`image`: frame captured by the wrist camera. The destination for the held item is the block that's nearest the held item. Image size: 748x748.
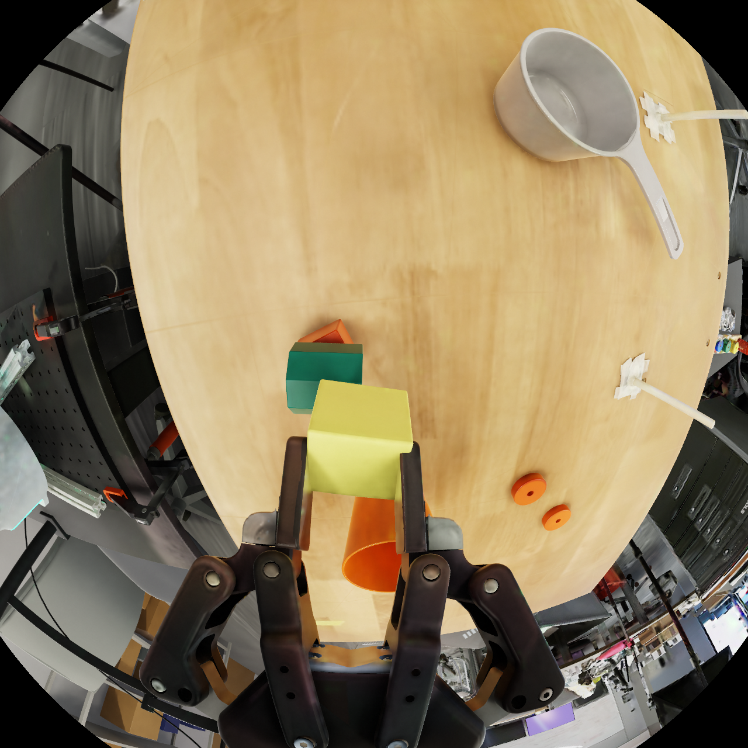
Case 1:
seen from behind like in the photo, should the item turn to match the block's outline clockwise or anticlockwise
anticlockwise
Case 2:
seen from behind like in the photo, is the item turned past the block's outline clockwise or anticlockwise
clockwise
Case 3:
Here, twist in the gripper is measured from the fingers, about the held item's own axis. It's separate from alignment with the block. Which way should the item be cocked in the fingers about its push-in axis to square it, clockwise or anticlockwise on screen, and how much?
anticlockwise, 7°
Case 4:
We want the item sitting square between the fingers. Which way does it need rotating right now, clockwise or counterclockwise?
It needs rotating counterclockwise, by 7°.
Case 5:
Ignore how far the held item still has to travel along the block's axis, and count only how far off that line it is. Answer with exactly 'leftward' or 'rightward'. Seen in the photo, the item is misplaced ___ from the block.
rightward
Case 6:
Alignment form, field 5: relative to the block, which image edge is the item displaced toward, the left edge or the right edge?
Right edge
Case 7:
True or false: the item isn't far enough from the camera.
True
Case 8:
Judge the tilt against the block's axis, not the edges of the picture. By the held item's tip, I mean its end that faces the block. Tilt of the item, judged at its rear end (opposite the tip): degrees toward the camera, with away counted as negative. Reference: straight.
-2°
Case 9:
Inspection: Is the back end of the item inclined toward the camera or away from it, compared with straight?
The back end is inclined 2° away from the camera.
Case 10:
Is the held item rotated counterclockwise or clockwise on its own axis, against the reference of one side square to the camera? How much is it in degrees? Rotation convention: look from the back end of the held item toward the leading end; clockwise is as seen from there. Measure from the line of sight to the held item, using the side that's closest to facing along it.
clockwise, 6°
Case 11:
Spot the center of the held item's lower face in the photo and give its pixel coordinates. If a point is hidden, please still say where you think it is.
[359, 416]
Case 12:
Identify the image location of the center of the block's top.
[323, 396]
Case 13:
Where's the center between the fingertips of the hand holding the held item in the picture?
[354, 446]
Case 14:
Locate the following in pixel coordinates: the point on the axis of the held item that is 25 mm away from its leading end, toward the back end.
[357, 456]
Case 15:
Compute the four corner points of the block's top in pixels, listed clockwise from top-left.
[285, 378], [362, 382], [360, 412], [287, 408]
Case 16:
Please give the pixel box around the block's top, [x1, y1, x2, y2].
[285, 378, 362, 412]
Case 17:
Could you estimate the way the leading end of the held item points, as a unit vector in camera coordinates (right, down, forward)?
[-0.02, -0.43, 0.90]
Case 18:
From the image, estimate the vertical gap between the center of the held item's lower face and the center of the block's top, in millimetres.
28 mm
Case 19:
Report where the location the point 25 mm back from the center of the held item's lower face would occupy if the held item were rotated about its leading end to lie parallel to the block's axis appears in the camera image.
[358, 454]
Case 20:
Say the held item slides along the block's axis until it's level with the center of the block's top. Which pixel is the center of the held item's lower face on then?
[359, 385]
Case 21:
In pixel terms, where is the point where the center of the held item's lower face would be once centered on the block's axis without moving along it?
[316, 427]
